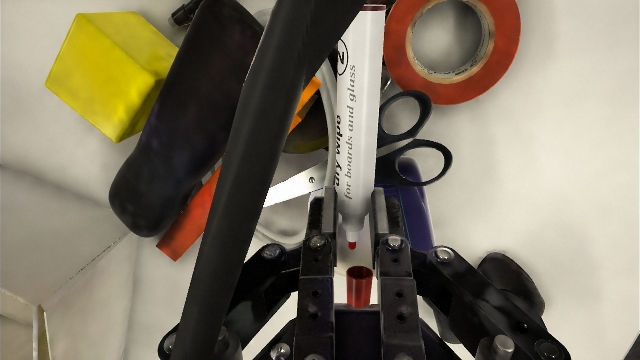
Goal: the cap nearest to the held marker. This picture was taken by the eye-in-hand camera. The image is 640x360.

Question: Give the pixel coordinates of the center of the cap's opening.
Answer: (359, 272)

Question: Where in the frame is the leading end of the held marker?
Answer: (351, 248)

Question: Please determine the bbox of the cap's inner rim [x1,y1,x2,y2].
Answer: [348, 266, 370, 278]

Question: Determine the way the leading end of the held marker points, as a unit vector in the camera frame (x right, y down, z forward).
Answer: [0.00, 0.90, 0.43]

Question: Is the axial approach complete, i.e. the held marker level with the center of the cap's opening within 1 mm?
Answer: No

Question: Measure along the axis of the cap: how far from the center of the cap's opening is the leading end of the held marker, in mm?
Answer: 16.5 mm

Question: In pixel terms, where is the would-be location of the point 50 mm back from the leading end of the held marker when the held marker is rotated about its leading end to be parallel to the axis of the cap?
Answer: (355, 158)

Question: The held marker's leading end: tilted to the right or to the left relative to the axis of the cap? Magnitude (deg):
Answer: 0°

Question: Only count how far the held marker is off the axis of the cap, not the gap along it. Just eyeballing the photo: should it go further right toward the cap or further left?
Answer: It should go further right.

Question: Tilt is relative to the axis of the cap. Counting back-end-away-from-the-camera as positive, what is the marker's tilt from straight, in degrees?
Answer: -7 degrees

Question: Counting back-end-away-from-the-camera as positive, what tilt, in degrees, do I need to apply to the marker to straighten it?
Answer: 7 degrees

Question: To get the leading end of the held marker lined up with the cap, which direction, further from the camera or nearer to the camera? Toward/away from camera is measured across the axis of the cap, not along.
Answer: Further

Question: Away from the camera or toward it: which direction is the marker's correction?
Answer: Away from the camera.
